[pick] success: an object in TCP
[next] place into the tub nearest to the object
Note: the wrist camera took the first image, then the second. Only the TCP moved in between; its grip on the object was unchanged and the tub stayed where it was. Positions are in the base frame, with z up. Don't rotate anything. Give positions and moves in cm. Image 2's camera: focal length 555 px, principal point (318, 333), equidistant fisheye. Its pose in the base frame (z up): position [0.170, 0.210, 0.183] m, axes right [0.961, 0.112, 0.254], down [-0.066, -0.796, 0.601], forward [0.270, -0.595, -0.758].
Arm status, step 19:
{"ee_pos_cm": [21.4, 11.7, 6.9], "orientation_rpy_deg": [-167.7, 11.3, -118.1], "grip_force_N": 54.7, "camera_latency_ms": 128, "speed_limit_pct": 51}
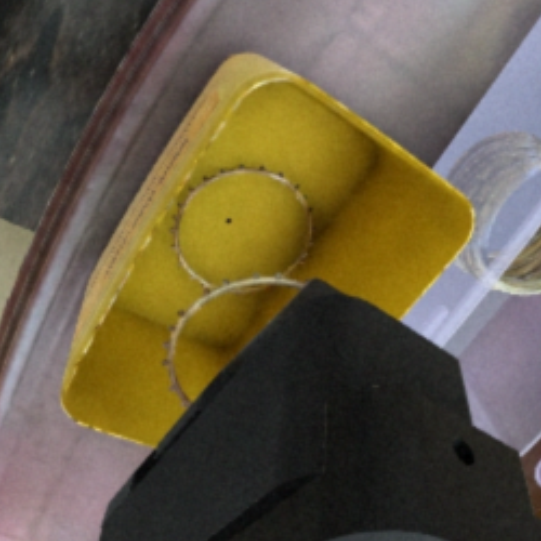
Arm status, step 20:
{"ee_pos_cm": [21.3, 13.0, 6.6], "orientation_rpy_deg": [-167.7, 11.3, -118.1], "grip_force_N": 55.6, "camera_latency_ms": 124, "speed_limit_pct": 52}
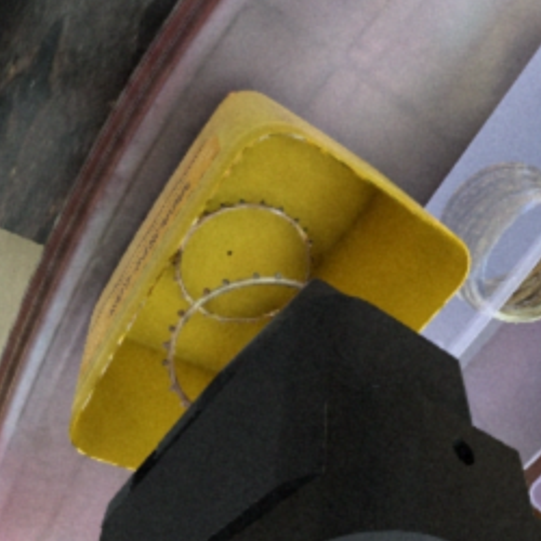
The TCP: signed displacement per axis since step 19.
[-0.1, 1.3, -0.3]

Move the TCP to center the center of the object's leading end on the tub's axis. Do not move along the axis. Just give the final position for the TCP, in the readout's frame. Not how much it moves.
[21.4, 12.5, 6.6]

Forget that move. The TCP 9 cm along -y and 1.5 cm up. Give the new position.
[21.3, 4.0, 8.1]
